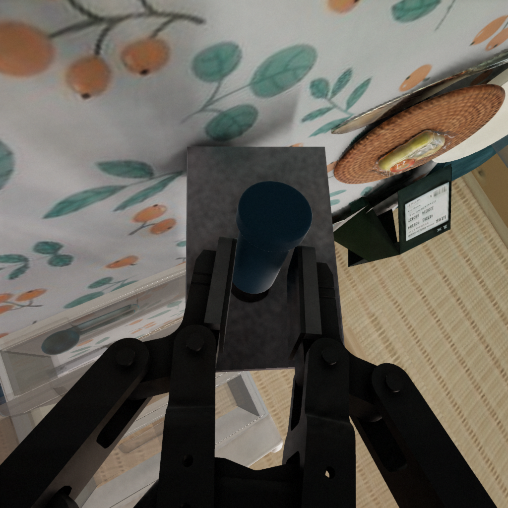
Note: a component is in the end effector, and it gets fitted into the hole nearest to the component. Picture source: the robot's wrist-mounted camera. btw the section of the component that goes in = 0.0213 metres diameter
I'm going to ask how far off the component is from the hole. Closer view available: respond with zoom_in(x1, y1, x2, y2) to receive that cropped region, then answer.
zoom_in(150, 170, 320, 340)
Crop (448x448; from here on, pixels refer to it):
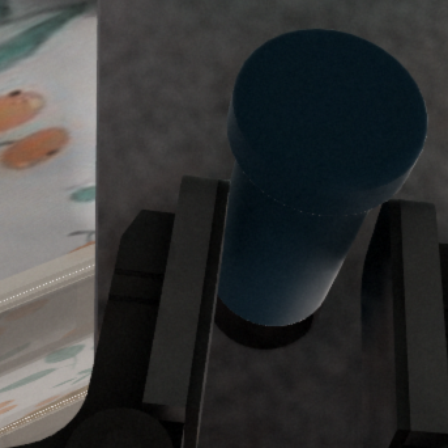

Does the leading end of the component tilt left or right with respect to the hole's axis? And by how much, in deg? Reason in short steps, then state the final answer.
Leading end at (269, 271)
30 mm back along its center line: (305, 176)
If it were straight, that would be at (282, 229)
The difference has a component of 24.5 px right
At about 6.81 px/mm, that's 24.5 / 6.81 = 3.6 mm
Its back end leans asin(3.6 / 30) = 7° that way, so its leading end points left
Answer: 7 degrees left

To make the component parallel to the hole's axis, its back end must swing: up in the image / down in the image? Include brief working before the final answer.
Leading end at (269, 271)
30 mm back along its center line: (305, 176)
If it were straight, that would be at (282, 229)
The difference has a component of 56.0 px up in the image
At about 6.59 px/mm, that's 56.0 / 6.59 = 8.5 mm
Its back end leans asin(8.5 / 30) = 16° that way, so its leading end points down in the image
Answer: Down

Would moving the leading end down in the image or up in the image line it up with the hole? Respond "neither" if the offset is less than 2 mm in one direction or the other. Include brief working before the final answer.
Leading end at (269, 271), hole at (264, 288)
Gap along the axis ≈ 15.1 mm
Pushed straight in, it lands at (265, 287)
Its miss has a component of 1.6 px up in the image
Scale that way ≈ 5.17 px/mm
Offset = 1.6 / 5.17 = 0.3 mm
Answer: neither
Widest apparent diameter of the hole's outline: 121 px
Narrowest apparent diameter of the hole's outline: 118 px
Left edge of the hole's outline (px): (204, 288)
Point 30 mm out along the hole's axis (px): (274, 254)
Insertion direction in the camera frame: [-0.06, 0.25, 0.97]
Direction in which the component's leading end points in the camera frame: [-0.18, 0.51, 0.84]
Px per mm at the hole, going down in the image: 5.2
